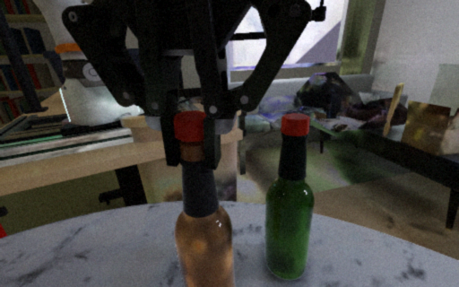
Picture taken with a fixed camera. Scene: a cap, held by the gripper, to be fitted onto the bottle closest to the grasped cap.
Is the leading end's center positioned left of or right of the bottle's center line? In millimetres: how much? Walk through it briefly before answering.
Leading end at (192, 134), bottle at (194, 141)
Gap along the axis ≈ 4.4 mm
Pushed straight on, it lands at (193, 140)
Its miss has a component of 0.6 px left
Scale that way ≈ 1.43 px/mm
Offset = 0.6 / 1.43 = 0.4 mm
Answer: 0.4 mm left
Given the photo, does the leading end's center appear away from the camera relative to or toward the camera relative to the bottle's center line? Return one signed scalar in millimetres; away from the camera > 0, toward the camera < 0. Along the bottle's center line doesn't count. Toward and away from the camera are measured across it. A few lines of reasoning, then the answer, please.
Leading end at (192, 134), bottle at (194, 141)
Gap along the axis ≈ 4.4 mm
Pushed straight on, it lands at (193, 140)
Its miss has a component of 0.9 px away from the camera
Scale that way ≈ 0.5 px/mm
Offset = 0.9 / 0.5 = 1.8 mm
Answer: 1.8
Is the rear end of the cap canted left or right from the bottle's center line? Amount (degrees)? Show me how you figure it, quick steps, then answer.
Leading end at (192, 134)
10 mm back along its center line: (191, 121)
If it were straight, that would be at (191, 120)
The difference has a component of 0.3 px right
At about 1.48 px/mm, that's 0.3 / 1.48 = 0.2 mm
Its rear end leans asin(0.2 / 10) = 1° that way, so its leading end points left
Answer: 1° right
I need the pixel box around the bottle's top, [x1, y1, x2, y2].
[179, 136, 208, 146]
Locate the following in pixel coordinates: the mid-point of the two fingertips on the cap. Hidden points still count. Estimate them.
(195, 161)
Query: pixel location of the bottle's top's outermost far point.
(193, 136)
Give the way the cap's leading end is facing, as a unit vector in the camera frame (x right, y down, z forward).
[0.00, 0.88, 0.47]
